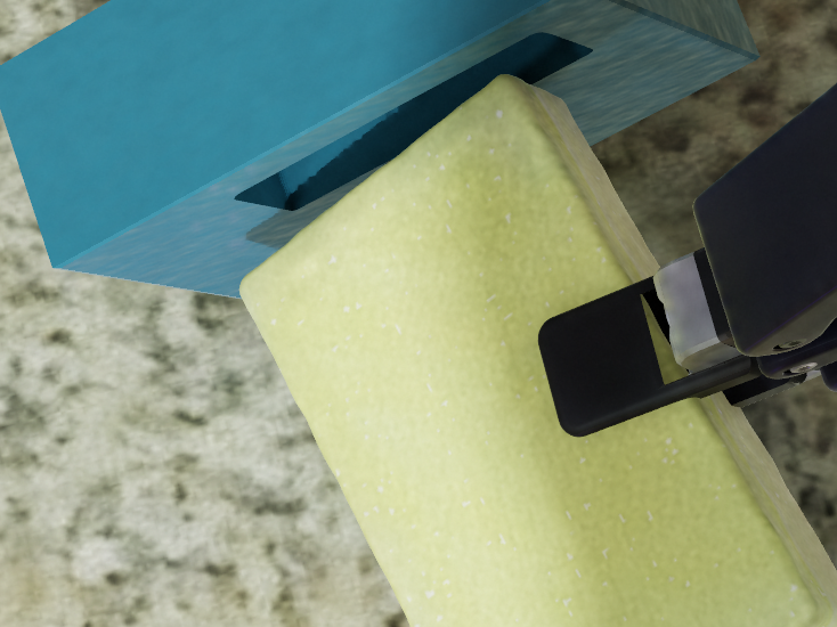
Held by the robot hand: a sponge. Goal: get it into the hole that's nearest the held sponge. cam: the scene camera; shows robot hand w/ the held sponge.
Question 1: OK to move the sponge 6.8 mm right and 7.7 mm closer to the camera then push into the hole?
Not yet. Tilt the sponge's tail end 8° left and 9° farther from the camera, pivoting on its leading end. Then make that move, and guide it straight in.

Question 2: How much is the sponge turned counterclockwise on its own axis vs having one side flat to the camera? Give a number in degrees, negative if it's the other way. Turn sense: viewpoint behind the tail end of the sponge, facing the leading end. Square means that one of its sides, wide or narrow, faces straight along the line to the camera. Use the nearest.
20

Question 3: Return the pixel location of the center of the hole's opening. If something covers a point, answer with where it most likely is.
(410, 124)

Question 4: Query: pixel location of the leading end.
(393, 185)

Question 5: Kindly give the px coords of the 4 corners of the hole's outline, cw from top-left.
(229, 198), (539, 29), (595, 50), (293, 212)

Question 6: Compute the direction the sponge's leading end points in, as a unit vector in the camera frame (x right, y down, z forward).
[-0.42, -0.79, 0.45]

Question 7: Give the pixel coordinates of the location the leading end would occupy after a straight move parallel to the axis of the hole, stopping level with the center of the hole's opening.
(380, 149)

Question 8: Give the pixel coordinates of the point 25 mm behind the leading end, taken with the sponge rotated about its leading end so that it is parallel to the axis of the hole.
(438, 306)

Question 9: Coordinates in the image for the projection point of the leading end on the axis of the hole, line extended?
(424, 160)

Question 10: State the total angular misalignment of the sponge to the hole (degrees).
11
